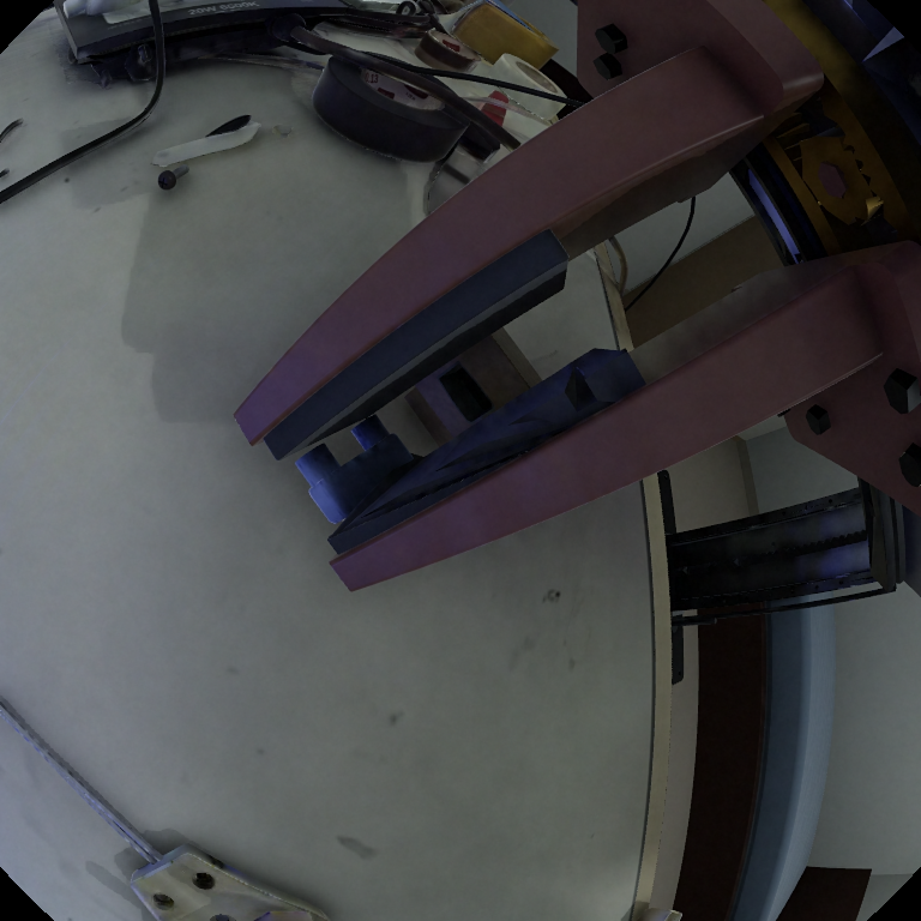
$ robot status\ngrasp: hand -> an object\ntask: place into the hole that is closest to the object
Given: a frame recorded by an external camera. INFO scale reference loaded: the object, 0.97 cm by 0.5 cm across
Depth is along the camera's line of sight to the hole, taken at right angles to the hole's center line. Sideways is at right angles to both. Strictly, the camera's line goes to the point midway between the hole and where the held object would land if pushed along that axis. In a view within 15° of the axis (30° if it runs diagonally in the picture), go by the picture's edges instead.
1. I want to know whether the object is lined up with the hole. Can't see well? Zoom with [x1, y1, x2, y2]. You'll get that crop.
[310, 350, 560, 600]
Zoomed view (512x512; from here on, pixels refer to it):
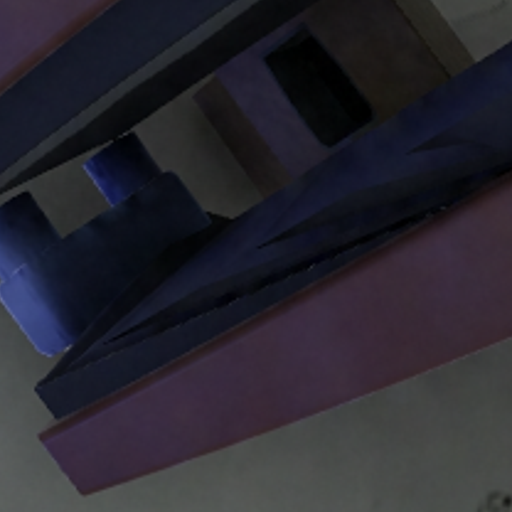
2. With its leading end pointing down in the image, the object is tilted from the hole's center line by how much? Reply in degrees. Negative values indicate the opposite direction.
-1
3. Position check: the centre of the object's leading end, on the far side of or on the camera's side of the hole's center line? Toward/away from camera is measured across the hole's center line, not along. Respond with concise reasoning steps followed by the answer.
Leading end at (165, 186), hole at (317, 88)
Gap along the axis ≈ 18.1 mm
Pushed straight in, it lands at (250, 133)
Its miss has a component of 81.1 px away from the camera
Scale that way ≈ 9.85 px/mm
Offset = 81.1 / 9.85 = 8.2 mm
So: far side
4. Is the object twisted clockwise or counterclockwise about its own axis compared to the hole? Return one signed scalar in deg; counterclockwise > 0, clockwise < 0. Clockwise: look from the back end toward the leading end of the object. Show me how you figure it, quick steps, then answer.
Across its leading end, its midline runs from (129, 135) to (202, 237)
Matched to the hole, that would run from (128, 136) to (203, 236)
So it's rolled about 2° clockwise
So: -2
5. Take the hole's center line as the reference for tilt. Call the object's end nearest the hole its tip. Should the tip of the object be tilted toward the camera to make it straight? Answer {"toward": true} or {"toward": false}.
{"toward": false}
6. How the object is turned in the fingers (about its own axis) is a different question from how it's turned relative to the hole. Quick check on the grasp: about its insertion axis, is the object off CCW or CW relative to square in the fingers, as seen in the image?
CCW
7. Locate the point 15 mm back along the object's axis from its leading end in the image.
(46, 269)
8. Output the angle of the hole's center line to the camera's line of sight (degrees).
20°
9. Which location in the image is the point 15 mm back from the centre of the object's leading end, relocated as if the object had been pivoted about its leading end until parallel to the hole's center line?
(60, 253)
